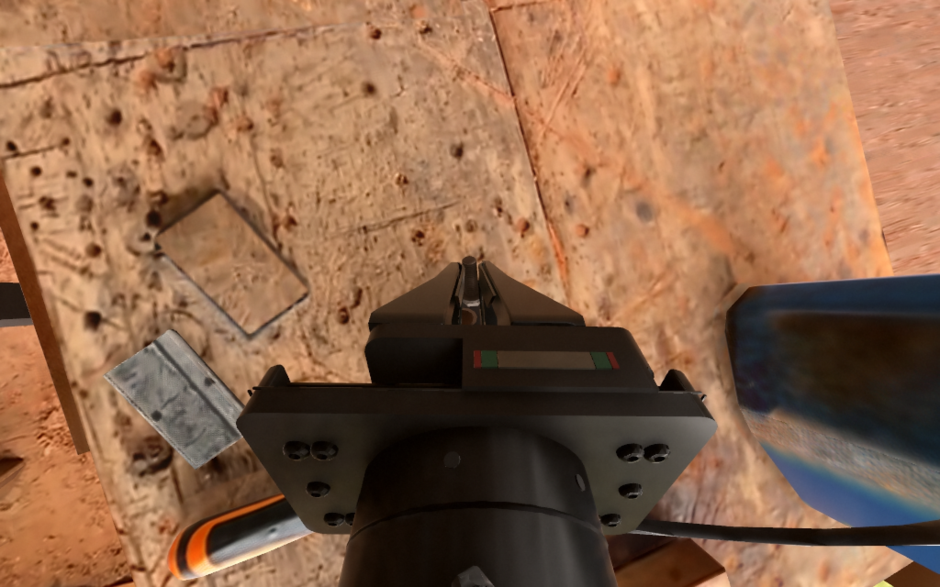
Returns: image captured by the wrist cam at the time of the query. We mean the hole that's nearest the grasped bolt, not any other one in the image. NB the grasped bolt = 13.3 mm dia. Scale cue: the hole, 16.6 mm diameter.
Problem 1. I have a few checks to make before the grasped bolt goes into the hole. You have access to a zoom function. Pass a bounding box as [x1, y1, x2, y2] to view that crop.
[390, 220, 520, 350]
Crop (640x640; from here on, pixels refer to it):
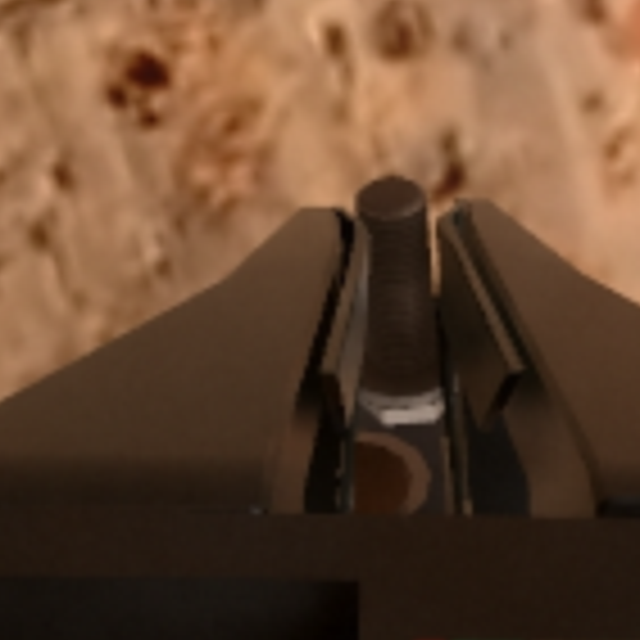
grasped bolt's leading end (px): (407, 398)
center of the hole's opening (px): (335, 487)
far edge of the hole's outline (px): (329, 442)
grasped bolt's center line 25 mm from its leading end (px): (391, 205)
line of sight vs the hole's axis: 53.0°
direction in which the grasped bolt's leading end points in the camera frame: [0.06, 0.75, 0.66]
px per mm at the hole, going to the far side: 5.7

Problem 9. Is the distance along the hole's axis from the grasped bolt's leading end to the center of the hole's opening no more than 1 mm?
no
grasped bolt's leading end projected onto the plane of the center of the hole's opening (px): (416, 458)
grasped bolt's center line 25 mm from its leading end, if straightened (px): (374, 188)

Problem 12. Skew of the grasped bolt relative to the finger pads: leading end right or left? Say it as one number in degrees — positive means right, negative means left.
+5.0

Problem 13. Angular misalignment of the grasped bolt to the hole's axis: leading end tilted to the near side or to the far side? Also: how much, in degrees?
far side, 8.1°

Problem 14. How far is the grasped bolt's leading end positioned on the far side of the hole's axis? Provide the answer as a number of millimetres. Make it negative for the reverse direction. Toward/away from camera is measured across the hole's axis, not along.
+2.7

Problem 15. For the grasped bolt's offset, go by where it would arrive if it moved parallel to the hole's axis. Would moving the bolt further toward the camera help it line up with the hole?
Yes
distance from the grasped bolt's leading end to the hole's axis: 9.4 mm
